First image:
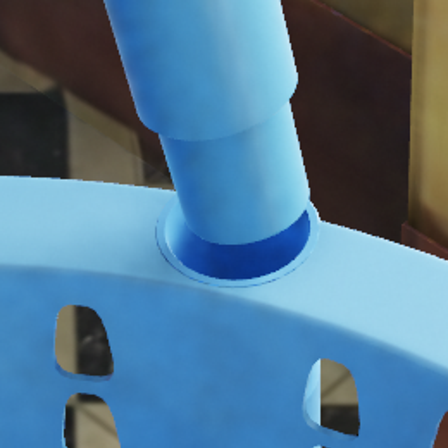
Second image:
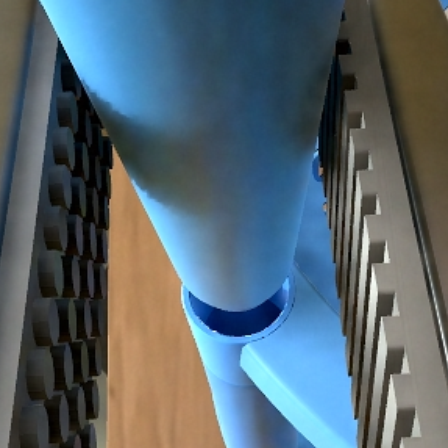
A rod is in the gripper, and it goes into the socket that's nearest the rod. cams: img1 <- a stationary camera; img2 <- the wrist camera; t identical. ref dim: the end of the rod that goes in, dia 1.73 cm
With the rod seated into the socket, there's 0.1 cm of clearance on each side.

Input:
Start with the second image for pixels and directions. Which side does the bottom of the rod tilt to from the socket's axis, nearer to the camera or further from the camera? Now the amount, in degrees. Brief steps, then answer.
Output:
Bottom at (236, 268)
50 mm back along its center line: (227, 206)
If it were straight, that would be at (214, 131)
The difference has a component of 72.1 px nearer to the camera
At about 6.07 px/mm, that's 72.1 / 6.07 = 11.9 mm
Its top leans asin(11.9 / 50) = 14° that way, so its bottom points further from the camera
Answer: 14° further
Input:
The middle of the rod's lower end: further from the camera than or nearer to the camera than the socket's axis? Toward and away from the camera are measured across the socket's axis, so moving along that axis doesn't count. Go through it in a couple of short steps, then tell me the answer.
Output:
The second image: bottom at (236, 268), socket at (238, 289)
The first image: bottom at (247, 207), socket at (237, 227)
Let g be the gap along the axis, d the offset away from the second image's camera, and s the offset to the right in the second image
s ≈ 0.1 mm
In the second image it looks 4.2 mm out along the axis: 0.38 g + 0.92 d = 4.2
In the first image it looks 2.6 mm out along the axis: 0.71 g - 0.5 d - 0.5 s = 2.6
Solving: g = 5.4 mm, d = 2.3 mm
Answer: Further
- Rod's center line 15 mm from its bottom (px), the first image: (223, 115)
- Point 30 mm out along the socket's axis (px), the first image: (227, 59)
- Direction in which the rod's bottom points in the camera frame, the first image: [0.17, 0.77, 0.61]
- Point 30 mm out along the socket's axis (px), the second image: (228, 222)
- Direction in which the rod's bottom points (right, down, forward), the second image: [-0.01, 0.16, 0.99]
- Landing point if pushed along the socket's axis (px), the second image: (237, 278)
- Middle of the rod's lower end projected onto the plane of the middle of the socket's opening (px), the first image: (249, 235)
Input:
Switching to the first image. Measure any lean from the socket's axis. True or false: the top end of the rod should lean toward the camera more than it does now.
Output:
True
